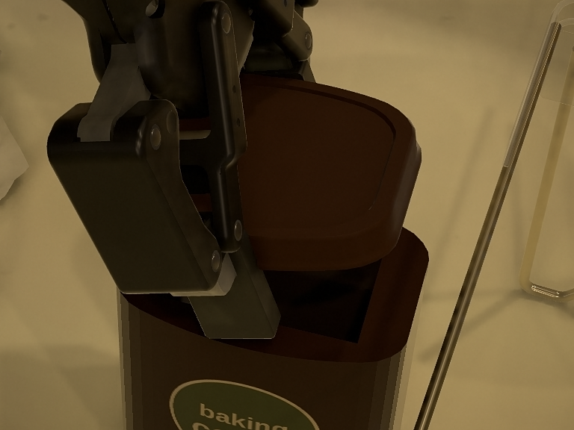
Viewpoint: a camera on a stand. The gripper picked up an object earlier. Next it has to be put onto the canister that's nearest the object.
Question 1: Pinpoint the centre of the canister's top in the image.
(273, 266)
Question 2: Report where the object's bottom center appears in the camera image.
(249, 180)
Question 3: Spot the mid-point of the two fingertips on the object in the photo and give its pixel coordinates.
(278, 254)
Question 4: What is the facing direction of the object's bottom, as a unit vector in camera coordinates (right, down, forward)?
[0.07, 0.70, 0.71]
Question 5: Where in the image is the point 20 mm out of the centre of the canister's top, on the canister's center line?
(276, 226)
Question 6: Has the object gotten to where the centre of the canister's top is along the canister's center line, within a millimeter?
no
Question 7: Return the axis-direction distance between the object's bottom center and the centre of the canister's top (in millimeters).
33 mm
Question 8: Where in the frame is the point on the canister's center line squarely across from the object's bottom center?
(278, 198)
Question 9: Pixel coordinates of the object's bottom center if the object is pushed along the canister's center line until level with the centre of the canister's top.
(246, 249)
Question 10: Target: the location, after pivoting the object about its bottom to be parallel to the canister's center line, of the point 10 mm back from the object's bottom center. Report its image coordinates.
(250, 158)
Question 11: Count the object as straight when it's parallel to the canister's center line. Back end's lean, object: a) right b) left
b
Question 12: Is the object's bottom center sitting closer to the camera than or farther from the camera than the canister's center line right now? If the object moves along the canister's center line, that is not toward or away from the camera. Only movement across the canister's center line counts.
farther
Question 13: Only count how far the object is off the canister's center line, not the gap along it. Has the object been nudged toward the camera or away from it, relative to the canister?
Away from it
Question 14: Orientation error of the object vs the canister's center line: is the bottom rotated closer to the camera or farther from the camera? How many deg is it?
closer, 4.9°
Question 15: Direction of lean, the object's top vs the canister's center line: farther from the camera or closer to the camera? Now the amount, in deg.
farther, 4.9°
